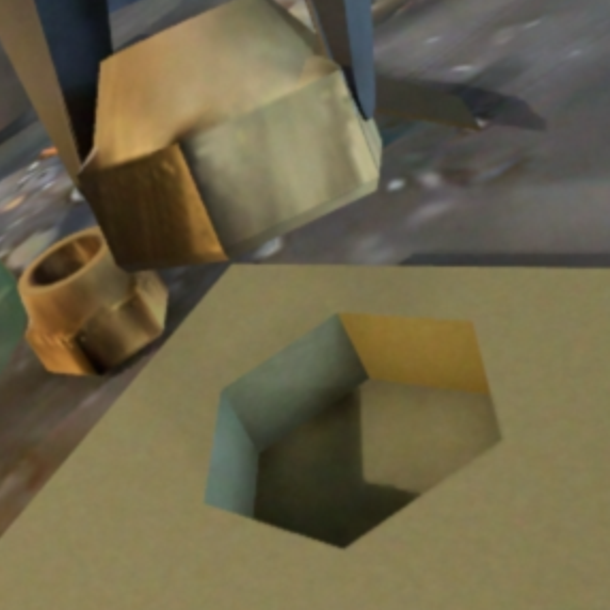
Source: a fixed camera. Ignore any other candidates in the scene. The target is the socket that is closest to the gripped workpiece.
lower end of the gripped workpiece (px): [256, 212]
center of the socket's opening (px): [339, 410]
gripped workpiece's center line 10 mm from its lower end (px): [215, 113]
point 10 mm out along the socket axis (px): [302, 338]
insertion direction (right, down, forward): [0.48, 0.79, 0.39]
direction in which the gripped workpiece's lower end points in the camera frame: [0.40, 0.90, 0.18]
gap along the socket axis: 23.6 mm
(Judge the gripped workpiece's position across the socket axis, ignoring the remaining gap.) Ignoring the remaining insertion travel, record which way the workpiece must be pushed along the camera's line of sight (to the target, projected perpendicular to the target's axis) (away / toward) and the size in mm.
Toward, 1.9 mm
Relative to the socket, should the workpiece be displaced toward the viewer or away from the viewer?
Toward the viewer
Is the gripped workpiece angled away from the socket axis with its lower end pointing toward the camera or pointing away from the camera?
toward
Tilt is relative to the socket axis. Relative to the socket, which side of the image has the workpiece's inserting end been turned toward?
Left
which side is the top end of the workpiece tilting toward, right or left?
right
